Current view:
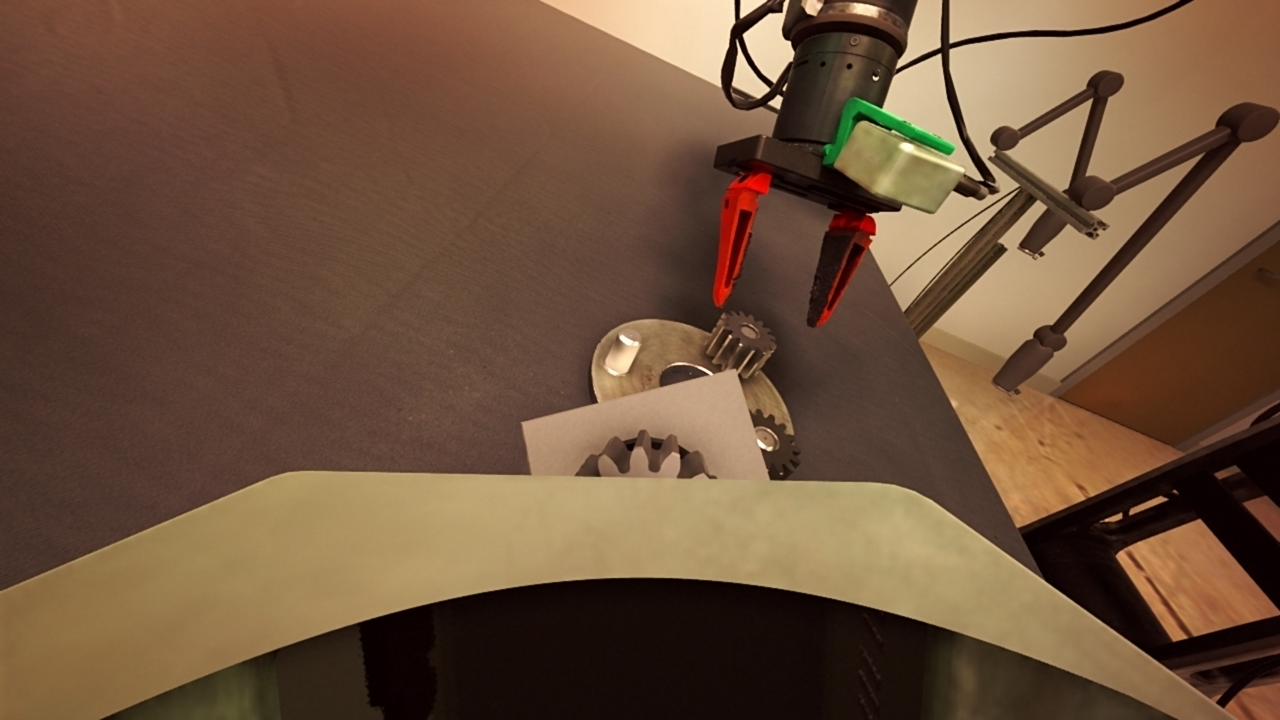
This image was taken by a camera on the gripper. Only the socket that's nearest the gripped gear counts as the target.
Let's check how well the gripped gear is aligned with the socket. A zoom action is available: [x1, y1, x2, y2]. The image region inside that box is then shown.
[460, 300, 800, 640]
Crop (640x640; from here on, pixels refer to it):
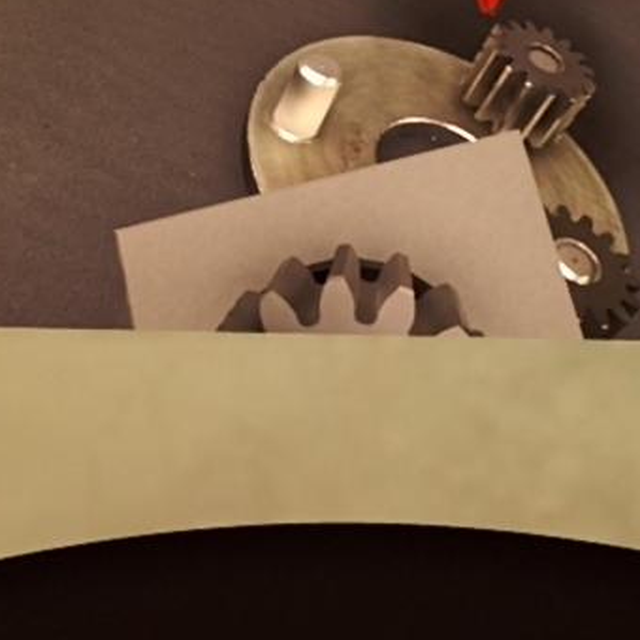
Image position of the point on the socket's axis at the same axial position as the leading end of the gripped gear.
[348, 403]
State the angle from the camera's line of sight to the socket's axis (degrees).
4°
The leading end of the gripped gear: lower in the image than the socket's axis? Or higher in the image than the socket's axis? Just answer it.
Higher
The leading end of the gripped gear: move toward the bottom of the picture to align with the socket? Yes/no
Yes
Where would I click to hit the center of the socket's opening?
[350, 399]
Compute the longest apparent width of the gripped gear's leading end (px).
281 px
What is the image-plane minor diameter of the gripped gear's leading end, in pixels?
276 px
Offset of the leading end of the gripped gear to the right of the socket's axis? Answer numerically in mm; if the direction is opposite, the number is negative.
0.4
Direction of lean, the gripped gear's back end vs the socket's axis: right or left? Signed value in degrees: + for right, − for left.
-1
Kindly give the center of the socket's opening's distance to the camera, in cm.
15.2 cm
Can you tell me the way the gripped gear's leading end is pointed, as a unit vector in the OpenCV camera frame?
[0.05, -0.02, 1.00]
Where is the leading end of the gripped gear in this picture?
[351, 384]
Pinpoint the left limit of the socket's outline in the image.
[209, 399]
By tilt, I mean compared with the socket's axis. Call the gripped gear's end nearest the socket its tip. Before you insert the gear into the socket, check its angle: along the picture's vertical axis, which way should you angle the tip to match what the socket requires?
Down
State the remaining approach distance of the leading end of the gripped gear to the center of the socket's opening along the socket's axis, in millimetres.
Hard to tell when looking along the axis: roughly 1 to 17 mm. A side view would help.
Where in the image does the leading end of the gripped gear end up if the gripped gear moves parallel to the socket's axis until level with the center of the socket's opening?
[352, 381]
